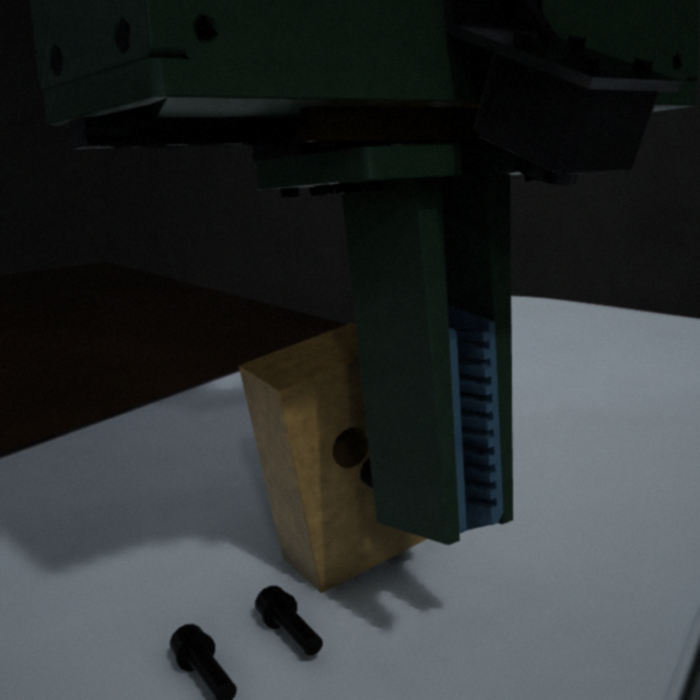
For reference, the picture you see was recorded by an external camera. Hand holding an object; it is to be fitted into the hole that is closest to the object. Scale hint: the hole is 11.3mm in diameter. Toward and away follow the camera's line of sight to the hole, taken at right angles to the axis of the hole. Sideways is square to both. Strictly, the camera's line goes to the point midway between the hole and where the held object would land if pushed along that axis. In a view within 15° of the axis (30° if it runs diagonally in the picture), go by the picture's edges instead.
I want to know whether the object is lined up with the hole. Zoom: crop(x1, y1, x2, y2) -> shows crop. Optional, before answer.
crop(300, 400, 410, 510)
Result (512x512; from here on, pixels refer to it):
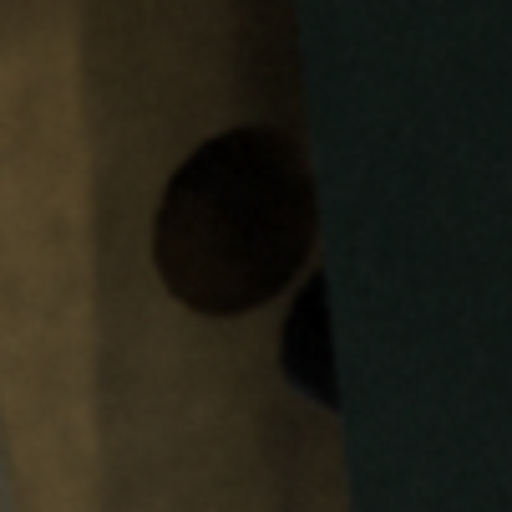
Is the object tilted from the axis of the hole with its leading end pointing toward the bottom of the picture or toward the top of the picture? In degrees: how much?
down, 5 deg
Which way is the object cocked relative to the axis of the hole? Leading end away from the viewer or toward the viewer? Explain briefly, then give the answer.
Leading end at (338, 329)
10 mm back along its center line: (463, 390)
If it were straight, that would be at (439, 397)
The difference has a component of 17.9 px away from the viewer
At about 14.44 px/mm, that's 17.9 / 14.44 = 1.2 mm
Its tail end leans asin(1.2 / 10) = 7° that way, so its leading end points toward the viewer
Answer: toward
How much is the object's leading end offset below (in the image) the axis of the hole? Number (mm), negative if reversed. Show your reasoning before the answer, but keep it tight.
Leading end at (338, 329), hole at (239, 221)
Gap along the axis ≈ 10.4 mm
Pushed straight in, it lands at (238, 264)
Its miss has a component of 36.1 px toward the bottom of the picture
Scale that way ≈ 18.0 px/mm
Offset = 36.1 / 18.0 = 2.0 mm
Answer: 2.0
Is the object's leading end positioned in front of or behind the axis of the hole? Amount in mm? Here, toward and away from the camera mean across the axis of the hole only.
behind, 1.6 mm
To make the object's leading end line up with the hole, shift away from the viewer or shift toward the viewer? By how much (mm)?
toward, 1.6 mm
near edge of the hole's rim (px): (171, 176)
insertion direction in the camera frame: [-0.52, -0.25, 0.82]
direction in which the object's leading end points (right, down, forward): [-0.64, -0.23, 0.73]
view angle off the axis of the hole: 38 deg
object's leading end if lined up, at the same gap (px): (338, 285)
